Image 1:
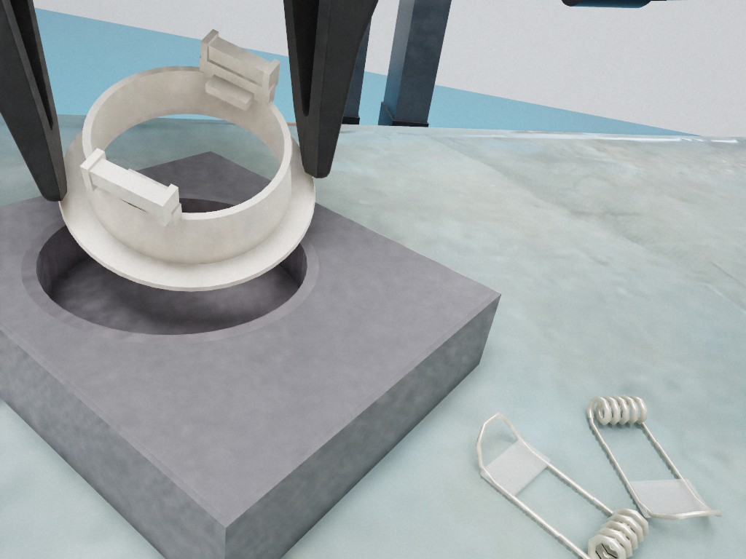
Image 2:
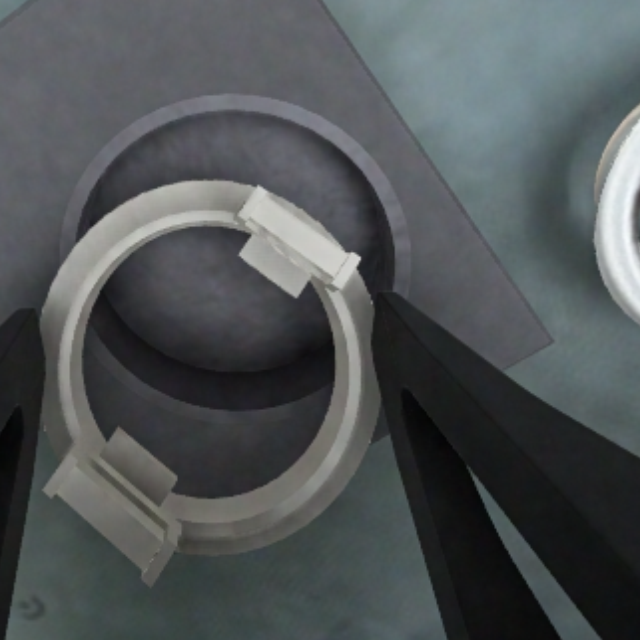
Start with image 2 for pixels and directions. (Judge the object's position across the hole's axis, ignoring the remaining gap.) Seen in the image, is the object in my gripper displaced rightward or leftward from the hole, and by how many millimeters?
Leftward, 3.6 mm
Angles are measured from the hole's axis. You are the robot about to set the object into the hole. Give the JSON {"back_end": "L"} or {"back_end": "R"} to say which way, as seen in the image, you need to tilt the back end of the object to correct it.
{"back_end": "L"}
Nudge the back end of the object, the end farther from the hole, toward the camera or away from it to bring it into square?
Away from it
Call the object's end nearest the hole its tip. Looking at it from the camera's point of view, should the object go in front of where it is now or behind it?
front
